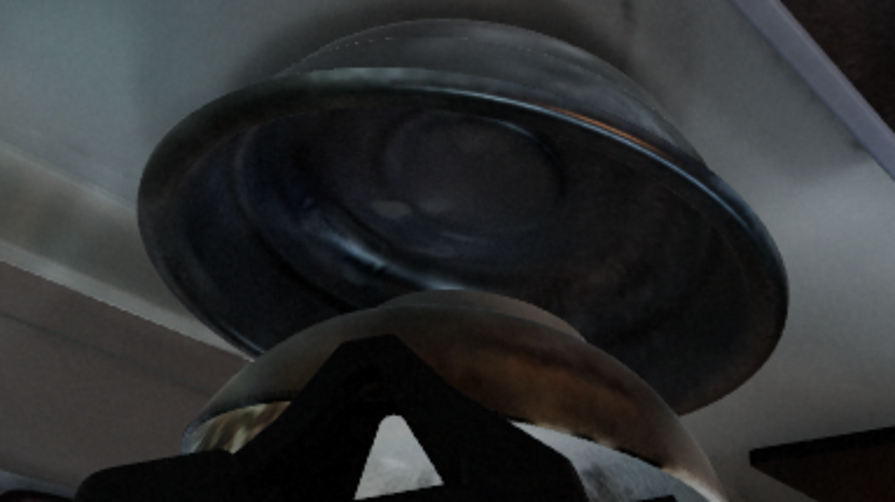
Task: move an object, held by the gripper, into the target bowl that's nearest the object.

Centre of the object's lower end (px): (475, 357)
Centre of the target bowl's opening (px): (448, 325)
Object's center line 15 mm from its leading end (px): (469, 391)
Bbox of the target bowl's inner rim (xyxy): [156, 107, 763, 432]
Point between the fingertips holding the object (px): (377, 353)
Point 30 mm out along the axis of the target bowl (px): (433, 400)
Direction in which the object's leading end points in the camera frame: [0.15, -0.80, 0.59]
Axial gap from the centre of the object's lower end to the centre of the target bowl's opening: 2.8 mm
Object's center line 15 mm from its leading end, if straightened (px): (469, 392)
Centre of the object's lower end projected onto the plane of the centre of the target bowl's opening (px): (476, 350)

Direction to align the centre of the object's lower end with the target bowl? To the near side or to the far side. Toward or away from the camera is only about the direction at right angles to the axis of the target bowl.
Near side

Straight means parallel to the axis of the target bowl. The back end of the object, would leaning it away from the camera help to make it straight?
Yes

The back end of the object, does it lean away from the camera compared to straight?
No
